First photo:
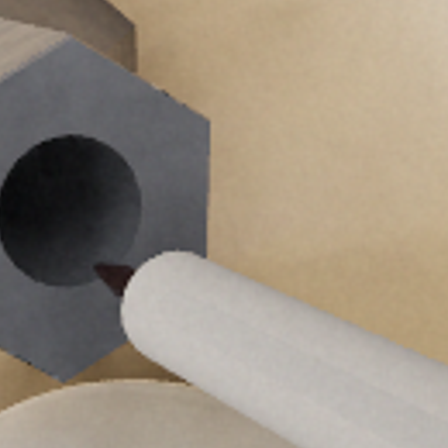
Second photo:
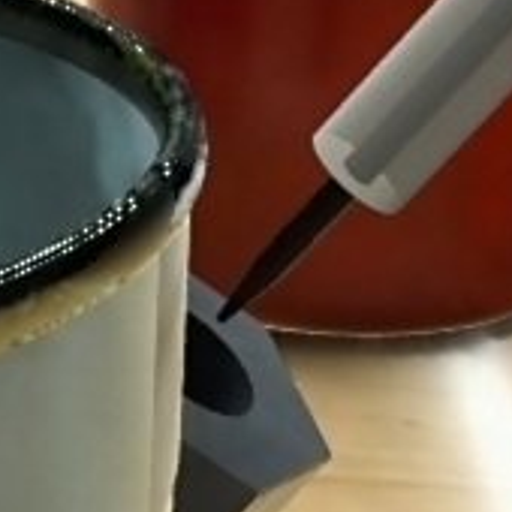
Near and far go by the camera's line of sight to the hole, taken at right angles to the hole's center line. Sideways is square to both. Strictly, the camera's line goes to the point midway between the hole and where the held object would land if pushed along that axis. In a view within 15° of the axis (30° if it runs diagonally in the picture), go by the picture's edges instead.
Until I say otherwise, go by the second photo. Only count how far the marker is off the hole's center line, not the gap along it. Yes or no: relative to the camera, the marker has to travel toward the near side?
No
